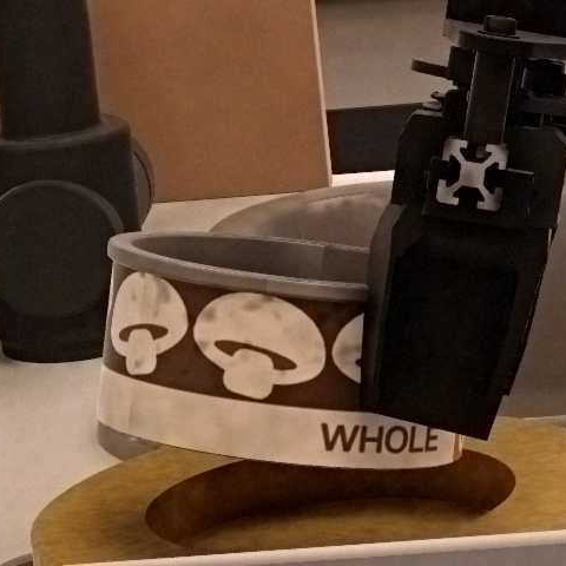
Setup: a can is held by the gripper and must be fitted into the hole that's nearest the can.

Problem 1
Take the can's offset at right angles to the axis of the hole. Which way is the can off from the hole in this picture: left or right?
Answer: left

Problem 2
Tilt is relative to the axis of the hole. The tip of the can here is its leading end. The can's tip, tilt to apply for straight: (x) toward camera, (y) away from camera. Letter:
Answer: y

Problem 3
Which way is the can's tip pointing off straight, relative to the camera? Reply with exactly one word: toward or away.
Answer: toward

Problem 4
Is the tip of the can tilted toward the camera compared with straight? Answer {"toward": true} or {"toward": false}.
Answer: {"toward": true}

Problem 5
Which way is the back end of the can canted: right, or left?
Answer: It's canted right.

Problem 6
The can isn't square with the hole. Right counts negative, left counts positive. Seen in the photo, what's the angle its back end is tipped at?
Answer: -12.2°

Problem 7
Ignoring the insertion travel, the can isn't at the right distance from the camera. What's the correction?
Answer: Move it farther from the camera.

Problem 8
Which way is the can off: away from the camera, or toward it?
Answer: toward

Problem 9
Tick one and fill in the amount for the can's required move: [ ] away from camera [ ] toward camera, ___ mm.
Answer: Away from camera, 6.7 mm
